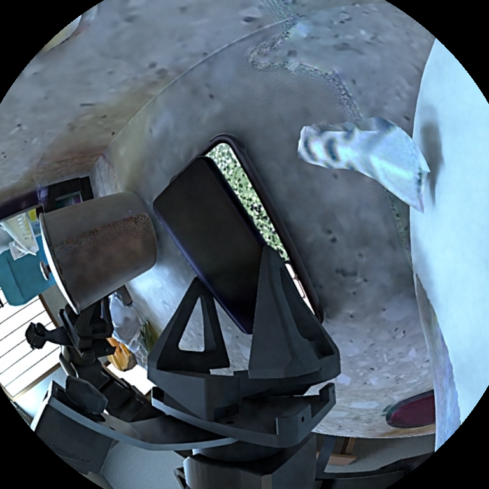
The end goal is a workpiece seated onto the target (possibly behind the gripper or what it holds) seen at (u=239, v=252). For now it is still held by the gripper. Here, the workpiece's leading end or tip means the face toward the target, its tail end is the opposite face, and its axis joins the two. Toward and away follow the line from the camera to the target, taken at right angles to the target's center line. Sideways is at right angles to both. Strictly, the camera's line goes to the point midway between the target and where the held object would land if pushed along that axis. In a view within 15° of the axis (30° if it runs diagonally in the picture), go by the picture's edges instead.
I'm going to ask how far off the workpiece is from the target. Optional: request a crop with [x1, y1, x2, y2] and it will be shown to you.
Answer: [140, 110, 440, 410]
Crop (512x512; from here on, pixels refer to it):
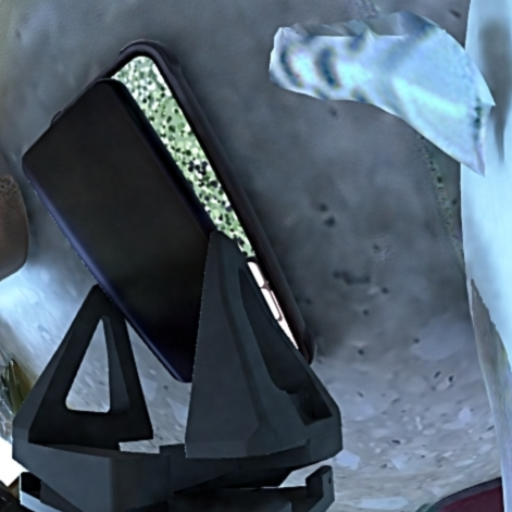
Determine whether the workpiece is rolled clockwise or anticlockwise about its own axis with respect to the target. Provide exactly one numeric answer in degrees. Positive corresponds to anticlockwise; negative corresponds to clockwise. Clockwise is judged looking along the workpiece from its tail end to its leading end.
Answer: 1.5
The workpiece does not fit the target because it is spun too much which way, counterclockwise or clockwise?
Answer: counterclockwise
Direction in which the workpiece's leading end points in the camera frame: [0.34, -0.42, 0.84]
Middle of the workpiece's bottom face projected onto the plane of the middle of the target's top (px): (168,244)
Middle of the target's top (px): (169,243)
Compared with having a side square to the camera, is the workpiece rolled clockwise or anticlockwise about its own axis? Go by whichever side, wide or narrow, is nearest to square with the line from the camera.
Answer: Clockwise
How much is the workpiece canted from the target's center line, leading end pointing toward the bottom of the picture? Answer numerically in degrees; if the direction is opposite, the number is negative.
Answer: -7.5
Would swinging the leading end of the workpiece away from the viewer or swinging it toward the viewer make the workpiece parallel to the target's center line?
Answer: Toward
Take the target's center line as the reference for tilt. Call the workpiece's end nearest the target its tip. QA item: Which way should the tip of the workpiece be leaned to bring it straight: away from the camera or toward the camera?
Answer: The tip should be leaned 4.6° toward the camera.
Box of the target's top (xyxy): [41, 28, 319, 385]
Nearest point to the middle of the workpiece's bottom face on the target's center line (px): (156,254)
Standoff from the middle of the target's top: 11.3 mm
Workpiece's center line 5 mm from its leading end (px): (151,260)
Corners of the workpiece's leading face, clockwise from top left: (27,157), (118,71), (291,351), (183,374)
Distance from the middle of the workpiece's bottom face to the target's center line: 0.6 mm
